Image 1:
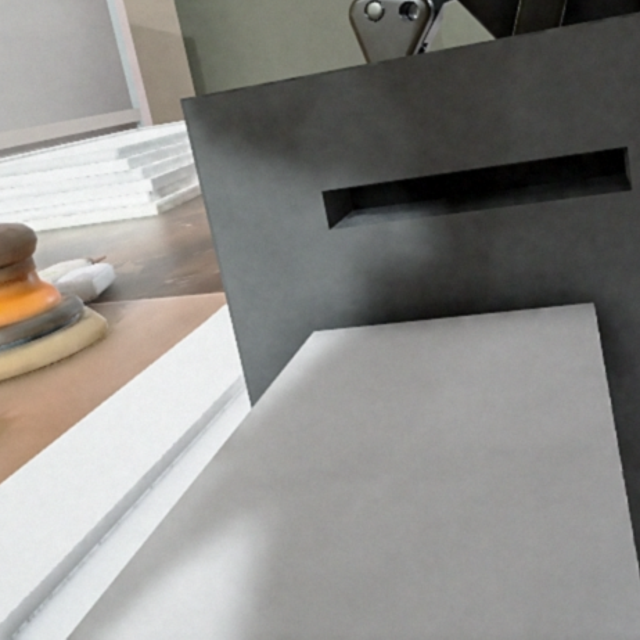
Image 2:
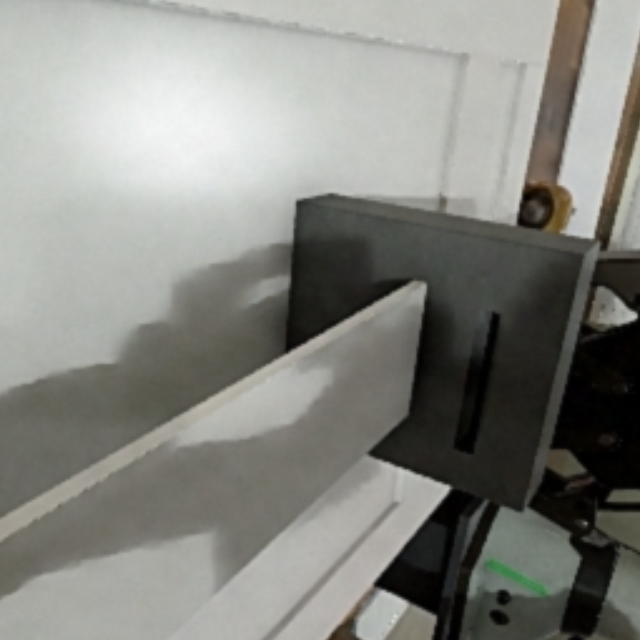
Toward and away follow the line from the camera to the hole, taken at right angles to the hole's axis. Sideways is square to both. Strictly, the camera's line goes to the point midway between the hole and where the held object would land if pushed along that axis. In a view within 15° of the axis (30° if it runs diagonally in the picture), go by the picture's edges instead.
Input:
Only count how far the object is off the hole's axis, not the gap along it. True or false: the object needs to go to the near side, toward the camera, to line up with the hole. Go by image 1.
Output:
True

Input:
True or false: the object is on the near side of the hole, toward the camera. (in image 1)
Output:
False

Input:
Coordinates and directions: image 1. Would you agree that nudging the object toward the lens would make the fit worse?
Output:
No
